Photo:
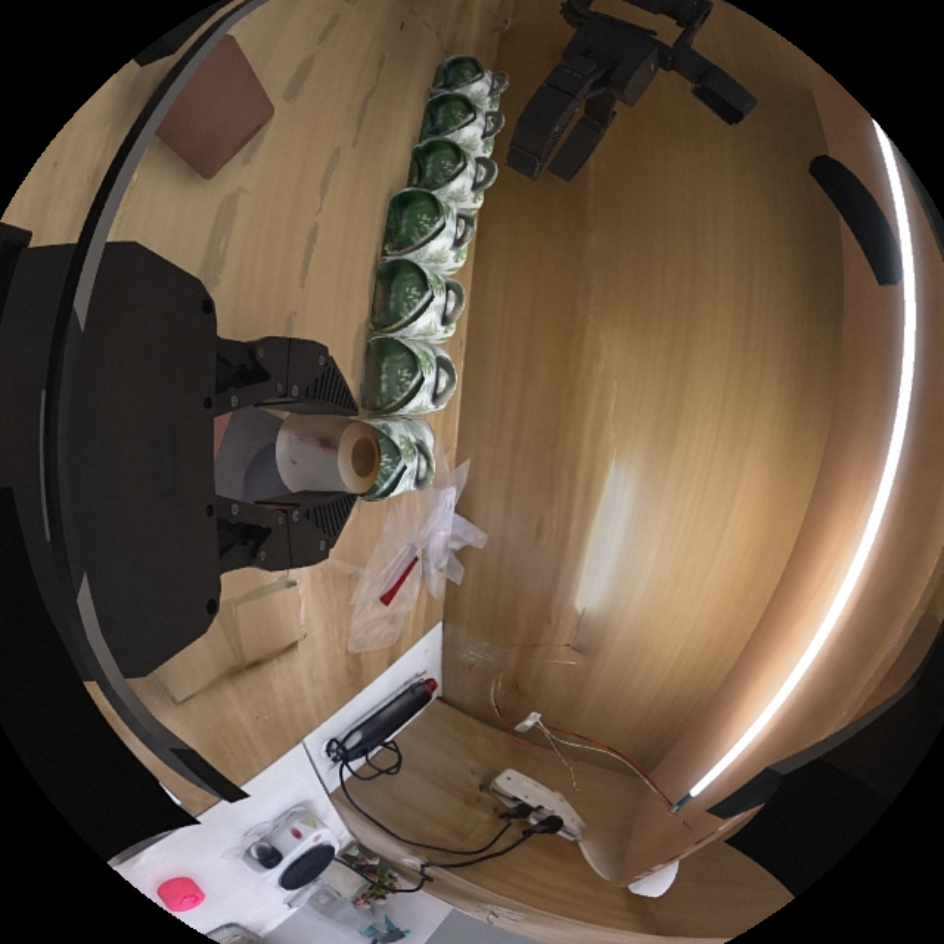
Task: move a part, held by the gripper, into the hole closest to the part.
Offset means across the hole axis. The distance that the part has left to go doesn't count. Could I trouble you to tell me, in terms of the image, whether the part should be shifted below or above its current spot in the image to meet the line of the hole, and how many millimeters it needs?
Below, 24.7 mm

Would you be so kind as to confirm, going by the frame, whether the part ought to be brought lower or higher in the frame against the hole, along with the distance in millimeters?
Lower, 24.7 mm

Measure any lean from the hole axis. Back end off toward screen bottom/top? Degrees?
Toward screen top, 13°

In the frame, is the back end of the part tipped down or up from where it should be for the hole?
up

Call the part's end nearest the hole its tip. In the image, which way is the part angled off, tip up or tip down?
Tip down

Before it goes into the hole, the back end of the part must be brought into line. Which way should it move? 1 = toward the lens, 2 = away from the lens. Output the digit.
1
